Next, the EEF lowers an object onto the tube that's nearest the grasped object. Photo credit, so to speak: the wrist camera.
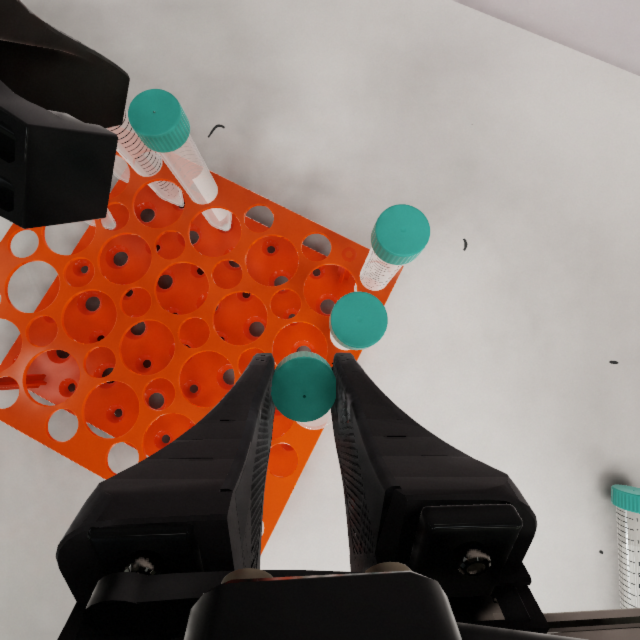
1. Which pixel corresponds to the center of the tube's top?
(314, 405)
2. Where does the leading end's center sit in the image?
(303, 382)
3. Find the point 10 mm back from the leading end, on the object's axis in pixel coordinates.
(304, 389)
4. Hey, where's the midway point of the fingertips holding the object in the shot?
(303, 373)
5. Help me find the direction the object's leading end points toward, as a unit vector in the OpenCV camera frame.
[-0.07, -0.06, 1.00]
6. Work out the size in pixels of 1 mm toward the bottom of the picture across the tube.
2.9
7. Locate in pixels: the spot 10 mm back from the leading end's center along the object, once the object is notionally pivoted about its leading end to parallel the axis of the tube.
(302, 383)
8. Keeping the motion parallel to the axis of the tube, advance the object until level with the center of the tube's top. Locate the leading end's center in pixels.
(304, 381)
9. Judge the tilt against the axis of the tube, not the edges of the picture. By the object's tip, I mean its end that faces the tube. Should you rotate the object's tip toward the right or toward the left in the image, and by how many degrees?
Toward the right, 4°
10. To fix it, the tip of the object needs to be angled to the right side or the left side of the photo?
It needs to be angled to the right side.
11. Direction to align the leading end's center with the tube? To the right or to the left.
right
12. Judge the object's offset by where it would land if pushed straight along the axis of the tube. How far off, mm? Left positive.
3.5 mm
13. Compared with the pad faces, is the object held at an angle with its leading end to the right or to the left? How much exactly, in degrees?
0°
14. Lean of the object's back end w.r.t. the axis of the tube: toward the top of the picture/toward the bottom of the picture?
down
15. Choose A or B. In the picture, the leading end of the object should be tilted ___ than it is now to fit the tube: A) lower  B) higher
A
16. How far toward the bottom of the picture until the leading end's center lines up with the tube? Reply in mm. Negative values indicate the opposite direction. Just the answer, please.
8.3
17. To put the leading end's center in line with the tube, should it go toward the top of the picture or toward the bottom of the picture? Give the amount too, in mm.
down, 8.3 mm
